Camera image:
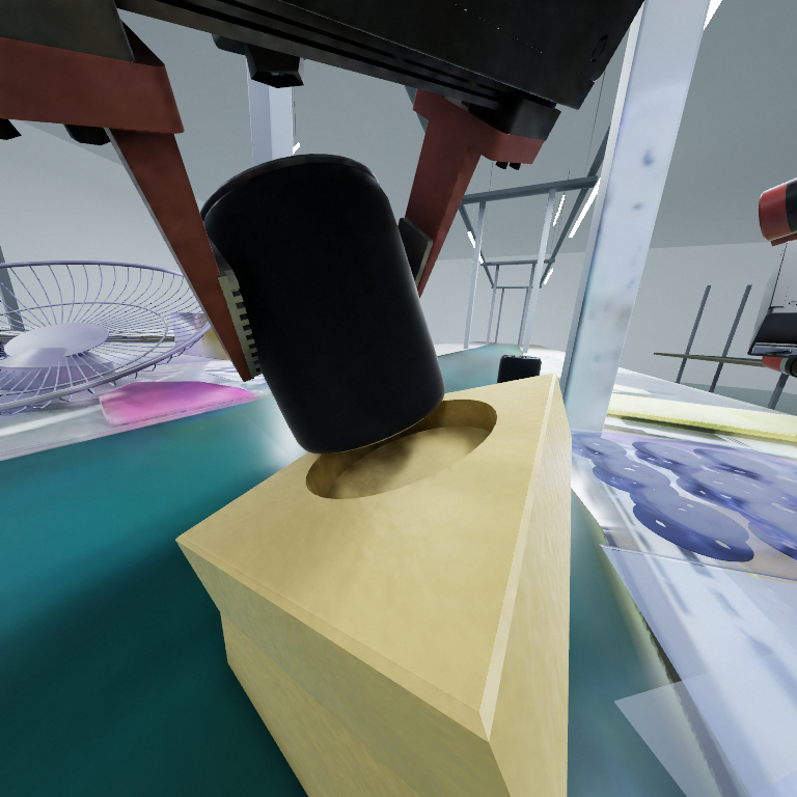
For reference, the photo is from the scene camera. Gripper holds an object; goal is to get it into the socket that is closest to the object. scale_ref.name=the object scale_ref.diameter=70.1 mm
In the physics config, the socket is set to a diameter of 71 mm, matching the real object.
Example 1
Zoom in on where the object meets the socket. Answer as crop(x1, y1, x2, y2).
crop(170, 110, 660, 600)
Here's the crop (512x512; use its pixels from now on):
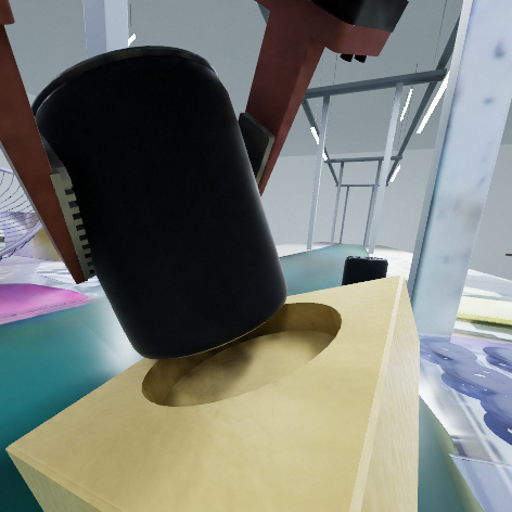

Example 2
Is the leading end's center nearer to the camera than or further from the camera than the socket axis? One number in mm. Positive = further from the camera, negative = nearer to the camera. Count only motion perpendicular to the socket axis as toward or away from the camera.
25.4

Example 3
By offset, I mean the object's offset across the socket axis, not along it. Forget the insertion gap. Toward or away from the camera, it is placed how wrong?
Too far away from the camera
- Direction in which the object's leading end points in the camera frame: [0.33, 0.91, 0.26]
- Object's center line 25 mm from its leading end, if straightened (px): [193, 266]
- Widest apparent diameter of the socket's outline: 211 px
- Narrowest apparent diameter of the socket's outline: 75 px
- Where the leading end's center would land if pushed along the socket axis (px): [217, 329]
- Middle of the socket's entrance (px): [238, 341]
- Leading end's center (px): [213, 319]

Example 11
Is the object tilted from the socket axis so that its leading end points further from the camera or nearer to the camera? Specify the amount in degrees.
4° further
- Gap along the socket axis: 4.7 mm

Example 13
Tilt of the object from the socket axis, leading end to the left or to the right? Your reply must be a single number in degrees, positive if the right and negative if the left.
0
